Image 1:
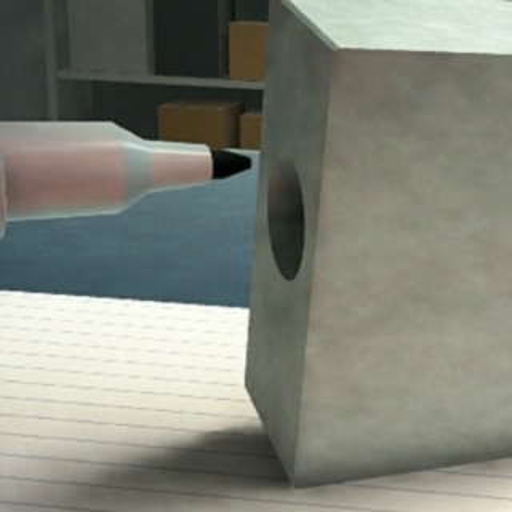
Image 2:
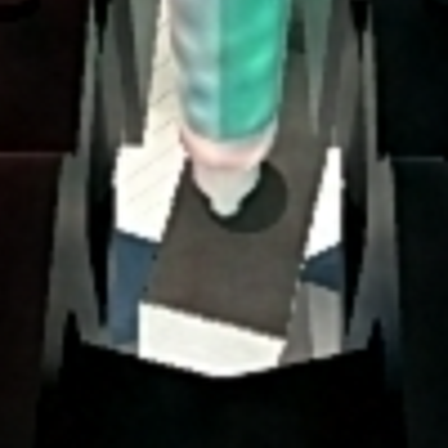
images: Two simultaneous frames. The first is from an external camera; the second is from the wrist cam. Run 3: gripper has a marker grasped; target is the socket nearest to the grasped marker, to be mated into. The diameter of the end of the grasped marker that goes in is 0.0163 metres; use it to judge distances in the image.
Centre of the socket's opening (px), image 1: [285, 217]
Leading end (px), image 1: [250, 162]
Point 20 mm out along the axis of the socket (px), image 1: [141, 222]
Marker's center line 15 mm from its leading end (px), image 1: [137, 166]
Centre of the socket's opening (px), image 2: [244, 193]
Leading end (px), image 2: [225, 216]
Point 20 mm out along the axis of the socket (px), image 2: [255, 145]
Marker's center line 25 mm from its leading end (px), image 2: [226, 152]
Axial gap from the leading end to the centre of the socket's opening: 6 mm
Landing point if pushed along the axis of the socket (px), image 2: [223, 229]
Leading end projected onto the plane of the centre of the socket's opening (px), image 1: [294, 162]
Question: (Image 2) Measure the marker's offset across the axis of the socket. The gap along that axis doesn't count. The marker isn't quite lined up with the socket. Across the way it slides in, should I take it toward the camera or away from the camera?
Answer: away
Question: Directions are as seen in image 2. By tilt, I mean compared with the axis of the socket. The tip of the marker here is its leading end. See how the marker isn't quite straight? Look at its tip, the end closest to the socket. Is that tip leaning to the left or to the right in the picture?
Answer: Right
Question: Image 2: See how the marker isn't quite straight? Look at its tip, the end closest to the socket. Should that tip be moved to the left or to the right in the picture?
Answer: Left
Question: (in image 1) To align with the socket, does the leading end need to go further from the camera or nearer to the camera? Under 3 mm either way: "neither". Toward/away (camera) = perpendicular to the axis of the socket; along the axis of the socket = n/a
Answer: Further
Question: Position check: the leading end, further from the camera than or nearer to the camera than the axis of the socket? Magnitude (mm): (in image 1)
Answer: Nearer, 6 mm
